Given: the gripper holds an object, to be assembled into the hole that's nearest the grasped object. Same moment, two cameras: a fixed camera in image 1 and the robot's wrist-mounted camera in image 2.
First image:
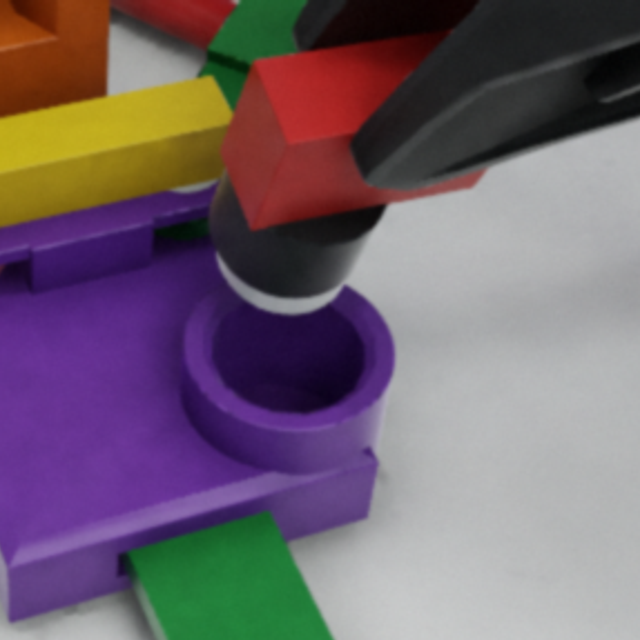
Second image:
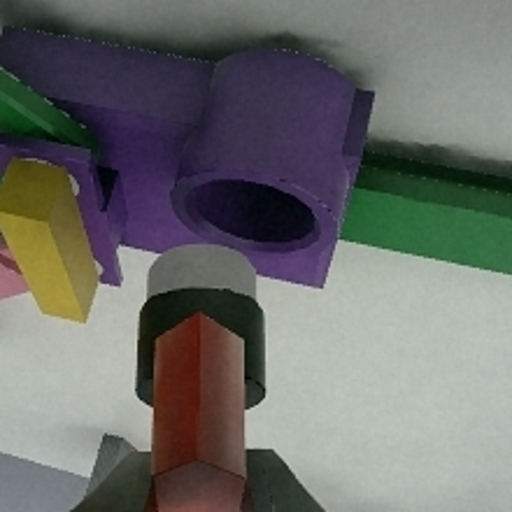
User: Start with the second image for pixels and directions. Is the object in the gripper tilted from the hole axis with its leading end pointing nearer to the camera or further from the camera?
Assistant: further

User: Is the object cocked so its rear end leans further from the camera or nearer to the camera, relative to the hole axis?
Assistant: nearer

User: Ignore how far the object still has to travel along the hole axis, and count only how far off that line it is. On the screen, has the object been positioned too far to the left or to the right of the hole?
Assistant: It has been positioned too far to the left.

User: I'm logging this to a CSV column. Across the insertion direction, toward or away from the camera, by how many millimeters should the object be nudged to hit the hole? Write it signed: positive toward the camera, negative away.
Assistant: 0.7

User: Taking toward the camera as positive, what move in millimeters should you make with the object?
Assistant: 0.7 mm

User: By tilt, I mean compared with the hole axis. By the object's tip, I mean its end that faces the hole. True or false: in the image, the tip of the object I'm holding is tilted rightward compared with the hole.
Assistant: False
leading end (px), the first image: (279, 261)
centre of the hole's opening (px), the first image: (289, 346)
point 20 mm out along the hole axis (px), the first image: (301, 261)
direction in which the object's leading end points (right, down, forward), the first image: [-0.28, 0.44, 0.86]
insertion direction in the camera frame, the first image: [-0.12, 0.61, 0.78]
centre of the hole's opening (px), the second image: (251, 218)
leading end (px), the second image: (201, 267)
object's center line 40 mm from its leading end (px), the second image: (199, 467)
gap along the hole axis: 12.7 mm
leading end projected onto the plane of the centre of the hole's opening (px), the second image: (217, 211)
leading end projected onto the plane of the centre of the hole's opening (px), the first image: (272, 314)
